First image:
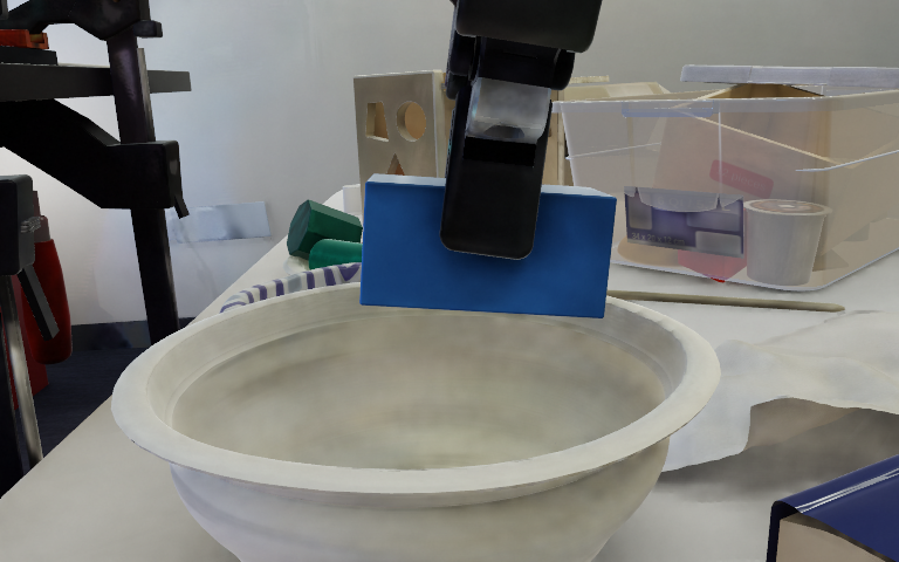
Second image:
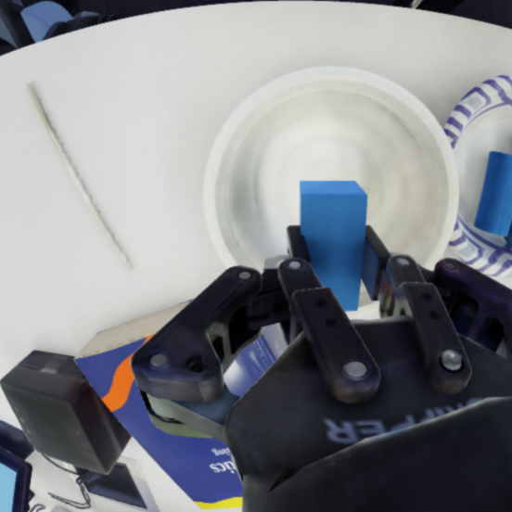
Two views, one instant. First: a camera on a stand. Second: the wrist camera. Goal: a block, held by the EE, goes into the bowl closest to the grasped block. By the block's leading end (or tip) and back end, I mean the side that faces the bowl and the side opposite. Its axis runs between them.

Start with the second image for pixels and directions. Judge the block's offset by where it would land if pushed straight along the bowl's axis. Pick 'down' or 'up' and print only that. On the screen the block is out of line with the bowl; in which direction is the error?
down
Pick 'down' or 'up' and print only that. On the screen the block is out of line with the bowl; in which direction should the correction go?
up
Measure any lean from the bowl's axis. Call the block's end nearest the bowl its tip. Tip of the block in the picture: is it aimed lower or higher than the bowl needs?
higher
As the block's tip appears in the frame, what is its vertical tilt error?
Tip tilted up
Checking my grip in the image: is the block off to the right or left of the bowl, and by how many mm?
Left, 4.6 mm
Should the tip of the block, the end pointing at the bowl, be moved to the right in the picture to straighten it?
Yes
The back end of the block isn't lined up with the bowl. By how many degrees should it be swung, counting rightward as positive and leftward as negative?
-2.6°
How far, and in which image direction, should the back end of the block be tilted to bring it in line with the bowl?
2.6° to the left
